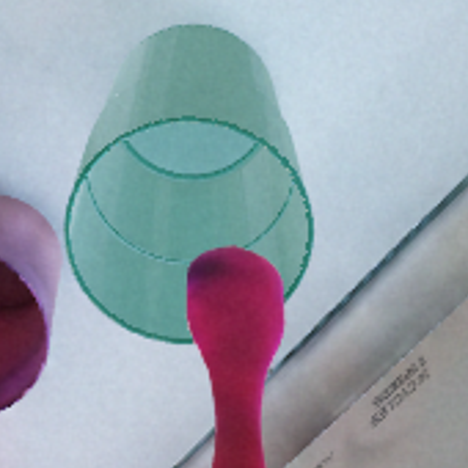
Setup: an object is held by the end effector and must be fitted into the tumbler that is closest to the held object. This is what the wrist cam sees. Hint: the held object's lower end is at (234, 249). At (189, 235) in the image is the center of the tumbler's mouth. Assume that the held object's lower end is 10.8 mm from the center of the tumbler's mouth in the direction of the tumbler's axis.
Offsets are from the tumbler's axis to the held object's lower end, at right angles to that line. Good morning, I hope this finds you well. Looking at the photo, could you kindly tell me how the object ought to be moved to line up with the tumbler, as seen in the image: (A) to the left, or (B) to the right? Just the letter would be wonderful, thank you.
A
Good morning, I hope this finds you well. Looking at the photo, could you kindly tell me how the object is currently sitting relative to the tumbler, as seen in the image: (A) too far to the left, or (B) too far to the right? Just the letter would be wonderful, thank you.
B
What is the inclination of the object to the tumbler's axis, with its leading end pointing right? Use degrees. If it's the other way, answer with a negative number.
0.6
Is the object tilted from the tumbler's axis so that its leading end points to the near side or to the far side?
Near side
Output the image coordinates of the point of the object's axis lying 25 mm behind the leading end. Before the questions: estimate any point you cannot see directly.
(235, 299)
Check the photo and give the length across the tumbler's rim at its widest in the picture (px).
238
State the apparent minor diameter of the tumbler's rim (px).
214
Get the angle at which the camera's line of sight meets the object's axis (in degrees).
34.0
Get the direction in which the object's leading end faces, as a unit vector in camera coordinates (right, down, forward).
[0.00, -0.48, 0.88]
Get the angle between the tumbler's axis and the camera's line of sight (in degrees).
24.8
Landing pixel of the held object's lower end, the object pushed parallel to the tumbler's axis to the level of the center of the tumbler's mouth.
(233, 234)
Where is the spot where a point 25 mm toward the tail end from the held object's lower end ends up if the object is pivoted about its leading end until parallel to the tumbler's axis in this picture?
(236, 288)
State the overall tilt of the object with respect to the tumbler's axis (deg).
8.5
